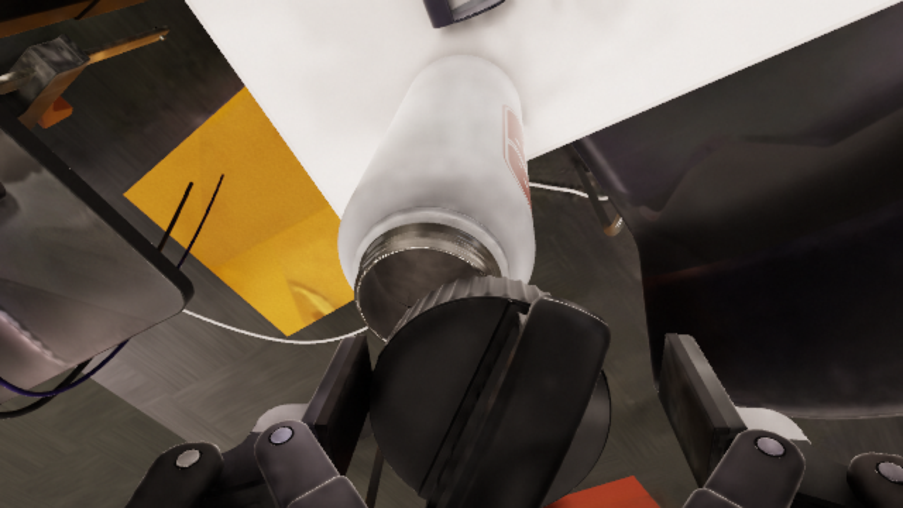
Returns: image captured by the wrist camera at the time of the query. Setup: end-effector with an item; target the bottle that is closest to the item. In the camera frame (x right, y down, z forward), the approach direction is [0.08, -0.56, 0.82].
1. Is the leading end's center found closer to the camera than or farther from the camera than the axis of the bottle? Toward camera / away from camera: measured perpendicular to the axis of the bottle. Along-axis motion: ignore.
Closer
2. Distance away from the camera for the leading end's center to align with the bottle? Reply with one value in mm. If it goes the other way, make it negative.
6.4
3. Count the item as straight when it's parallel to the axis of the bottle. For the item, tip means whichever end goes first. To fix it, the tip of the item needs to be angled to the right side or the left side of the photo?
It needs to be angled to the left side.
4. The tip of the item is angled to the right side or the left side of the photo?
It is angled to the right side.
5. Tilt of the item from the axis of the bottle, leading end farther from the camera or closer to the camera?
Farther
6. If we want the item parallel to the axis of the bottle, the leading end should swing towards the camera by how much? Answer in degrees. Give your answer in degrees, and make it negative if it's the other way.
22
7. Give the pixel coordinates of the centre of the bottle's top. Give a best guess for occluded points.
(426, 306)
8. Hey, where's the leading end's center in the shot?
(488, 375)
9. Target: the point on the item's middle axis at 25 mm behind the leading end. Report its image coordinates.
(486, 416)
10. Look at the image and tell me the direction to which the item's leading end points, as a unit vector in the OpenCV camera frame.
[0.10, -0.21, 0.97]
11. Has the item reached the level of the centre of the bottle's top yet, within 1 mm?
No
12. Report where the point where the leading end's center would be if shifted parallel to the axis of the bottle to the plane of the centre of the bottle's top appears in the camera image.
(490, 300)
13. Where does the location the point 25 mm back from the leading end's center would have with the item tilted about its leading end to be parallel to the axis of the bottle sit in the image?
(487, 442)
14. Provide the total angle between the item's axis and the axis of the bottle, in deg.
22
